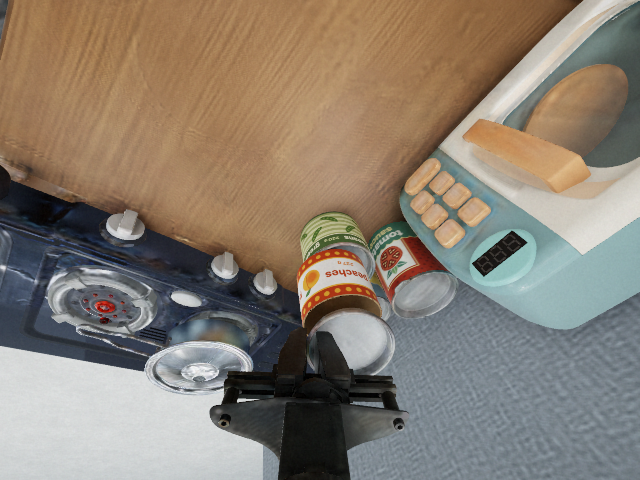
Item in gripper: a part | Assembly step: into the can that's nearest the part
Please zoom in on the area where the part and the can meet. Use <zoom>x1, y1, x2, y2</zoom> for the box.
<zoom>280, 250, 410, 380</zoom>
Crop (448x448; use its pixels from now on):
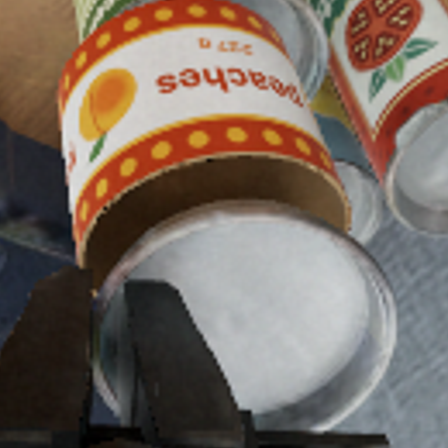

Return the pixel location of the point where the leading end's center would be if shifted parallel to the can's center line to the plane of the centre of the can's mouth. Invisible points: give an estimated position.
(219, 245)

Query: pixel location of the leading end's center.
(236, 311)

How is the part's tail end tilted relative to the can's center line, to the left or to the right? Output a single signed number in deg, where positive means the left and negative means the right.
2.0

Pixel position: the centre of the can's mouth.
(216, 244)

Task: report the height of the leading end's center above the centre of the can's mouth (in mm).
17.5 mm

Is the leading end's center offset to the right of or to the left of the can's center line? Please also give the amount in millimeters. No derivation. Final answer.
Right, 0.6 mm

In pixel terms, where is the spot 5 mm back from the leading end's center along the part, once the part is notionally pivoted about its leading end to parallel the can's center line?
(242, 331)

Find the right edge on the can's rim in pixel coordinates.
(346, 209)

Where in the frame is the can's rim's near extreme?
(193, 159)

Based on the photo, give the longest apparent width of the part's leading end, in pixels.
272 px

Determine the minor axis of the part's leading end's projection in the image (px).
212 px

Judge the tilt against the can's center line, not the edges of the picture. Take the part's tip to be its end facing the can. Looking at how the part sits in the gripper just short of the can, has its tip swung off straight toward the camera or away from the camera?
Its tip has swung 16.2° away from the camera.

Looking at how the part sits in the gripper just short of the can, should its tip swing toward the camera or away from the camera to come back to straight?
Its tip should swing 16.2° toward the camera.

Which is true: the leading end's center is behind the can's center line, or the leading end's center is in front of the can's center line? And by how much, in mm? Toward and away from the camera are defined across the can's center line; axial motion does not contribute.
Behind, 0.6 mm

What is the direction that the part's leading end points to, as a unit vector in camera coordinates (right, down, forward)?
[-0.06, -0.38, 0.92]

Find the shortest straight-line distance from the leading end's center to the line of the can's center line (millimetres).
0.9 mm
